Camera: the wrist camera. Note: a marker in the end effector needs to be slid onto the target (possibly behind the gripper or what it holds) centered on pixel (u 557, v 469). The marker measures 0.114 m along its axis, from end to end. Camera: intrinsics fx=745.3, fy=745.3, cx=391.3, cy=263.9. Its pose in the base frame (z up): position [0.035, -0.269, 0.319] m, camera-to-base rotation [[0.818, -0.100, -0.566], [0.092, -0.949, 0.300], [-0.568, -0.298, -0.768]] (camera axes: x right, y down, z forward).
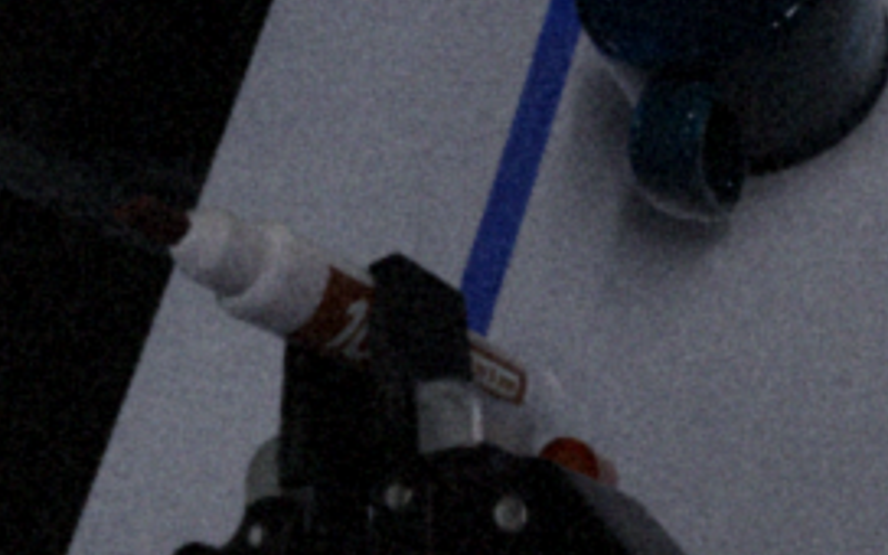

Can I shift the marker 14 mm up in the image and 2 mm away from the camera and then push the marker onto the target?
No. That move goes the wrong way. Swing the marker's tail end 4° down in the image and 7° toward the camera, pivoting on its leading end. Shift the marker 14 mm down in the image and 2 mm away from the camera. Then guide it straight on.
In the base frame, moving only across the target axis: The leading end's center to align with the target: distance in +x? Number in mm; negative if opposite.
-5
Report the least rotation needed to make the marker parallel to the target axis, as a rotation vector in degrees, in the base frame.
[6, 6, 0]
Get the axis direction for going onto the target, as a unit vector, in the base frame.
[0.00, 0.00, -1.00]
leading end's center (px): [532, 405]
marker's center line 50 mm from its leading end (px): [404, 342]
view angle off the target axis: 23°
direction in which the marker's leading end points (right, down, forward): [0.63, 0.38, 0.68]
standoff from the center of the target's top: 28 mm
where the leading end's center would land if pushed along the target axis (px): [575, 420]
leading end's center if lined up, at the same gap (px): [511, 459]
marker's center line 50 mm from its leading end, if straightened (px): [422, 365]
